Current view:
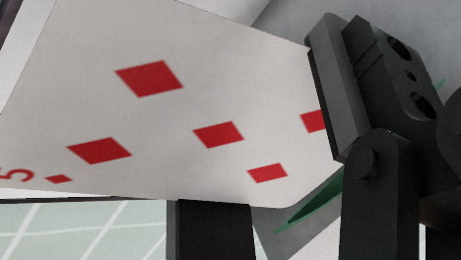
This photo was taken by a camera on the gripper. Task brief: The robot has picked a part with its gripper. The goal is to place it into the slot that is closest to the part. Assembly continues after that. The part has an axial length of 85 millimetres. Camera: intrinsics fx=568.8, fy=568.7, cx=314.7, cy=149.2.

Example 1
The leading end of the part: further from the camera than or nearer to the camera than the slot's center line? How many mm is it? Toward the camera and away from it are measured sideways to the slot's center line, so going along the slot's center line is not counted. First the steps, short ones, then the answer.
Leading end at (349, 155), slot at (353, 172)
Gap along the axis ≈ 1.4 mm
Pushed straight in, it lands at (352, 155)
Its miss has a component of 1.6 px further from the camera
Scale that way ≈ 2.87 px/mm
Offset = 1.6 / 2.87 = 0.6 mm
Answer: further, 0.6 mm
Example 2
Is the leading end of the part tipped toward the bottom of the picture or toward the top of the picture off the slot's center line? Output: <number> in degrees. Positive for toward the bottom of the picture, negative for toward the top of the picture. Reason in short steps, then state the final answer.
Leading end at (349, 155)
50 mm back along its center line: (189, 126)
If it were straight, that would be at (196, 147)
The difference has a component of 21.4 px toward the top of the picture
At about 4.79 px/mm, that's 21.4 / 4.79 = 4.5 mm
Its rear end leans asin(4.5 / 50) = 5° that way, so its leading end points toward the bottom of the picture
Answer: 5
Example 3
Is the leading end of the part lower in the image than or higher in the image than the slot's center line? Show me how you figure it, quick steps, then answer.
Leading end at (349, 155), slot at (353, 172)
Gap along the axis ≈ 1.4 mm
Pushed straight in, it lands at (352, 155)
Its miss has a component of 16.2 px toward the top of the picture
Scale that way ≈ 3.67 px/mm
Offset = 16.2 / 3.67 = 4.4 mm
Answer: higher
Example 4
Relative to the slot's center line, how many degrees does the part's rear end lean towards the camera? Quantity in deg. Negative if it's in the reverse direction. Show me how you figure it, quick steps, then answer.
If it were straight, the part would be seen about 39° from end-on
It's seen about 43° from end-on
Its rear end leans 43 - 39 = 4° further from the camera, so its leading end points nearer to the camera
Answer: -4
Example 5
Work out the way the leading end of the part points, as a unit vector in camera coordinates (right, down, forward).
[0.71, 0.13, 0.69]
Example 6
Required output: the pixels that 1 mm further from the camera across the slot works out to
2.9
